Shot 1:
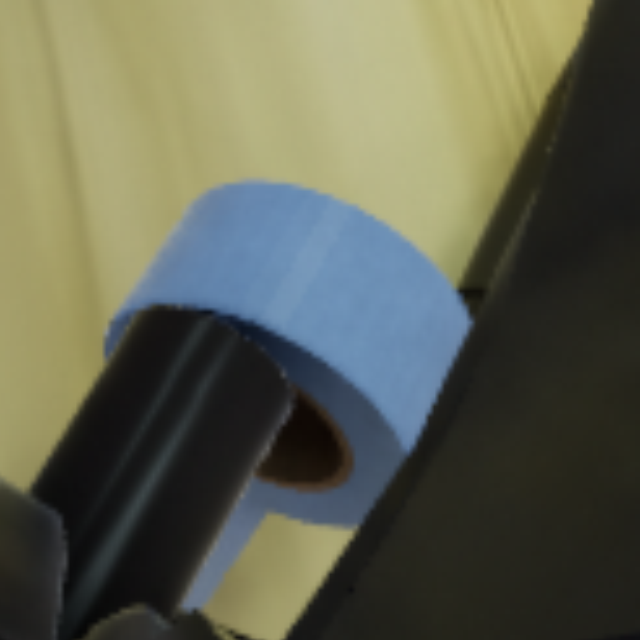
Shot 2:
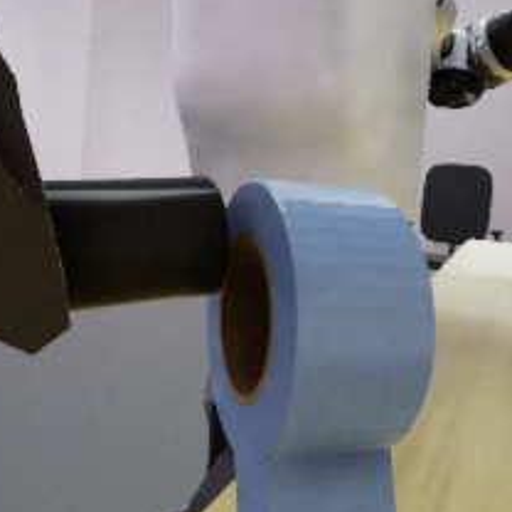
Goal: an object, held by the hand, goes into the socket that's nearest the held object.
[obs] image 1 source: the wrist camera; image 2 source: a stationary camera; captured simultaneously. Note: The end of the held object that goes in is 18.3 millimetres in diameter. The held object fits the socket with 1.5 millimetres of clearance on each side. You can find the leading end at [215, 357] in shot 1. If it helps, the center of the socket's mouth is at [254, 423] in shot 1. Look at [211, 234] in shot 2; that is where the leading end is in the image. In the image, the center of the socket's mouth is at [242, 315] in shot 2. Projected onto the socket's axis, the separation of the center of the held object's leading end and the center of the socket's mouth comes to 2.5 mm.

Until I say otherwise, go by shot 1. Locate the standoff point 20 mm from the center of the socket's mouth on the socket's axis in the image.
[169, 572]
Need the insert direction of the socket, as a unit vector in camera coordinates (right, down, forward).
[0.49, -0.81, 0.33]
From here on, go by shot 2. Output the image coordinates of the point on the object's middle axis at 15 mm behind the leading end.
[111, 242]
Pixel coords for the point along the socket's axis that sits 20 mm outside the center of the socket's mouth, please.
[93, 317]
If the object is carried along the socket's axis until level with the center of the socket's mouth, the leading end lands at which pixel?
[227, 235]
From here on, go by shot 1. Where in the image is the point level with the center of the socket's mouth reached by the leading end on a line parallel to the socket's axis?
[226, 339]
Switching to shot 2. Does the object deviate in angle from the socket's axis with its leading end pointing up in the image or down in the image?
Up
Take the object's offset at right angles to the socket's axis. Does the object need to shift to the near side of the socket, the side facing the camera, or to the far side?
near
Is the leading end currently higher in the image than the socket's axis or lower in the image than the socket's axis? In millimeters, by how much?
11.7 mm higher
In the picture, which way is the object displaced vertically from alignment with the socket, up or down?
Up
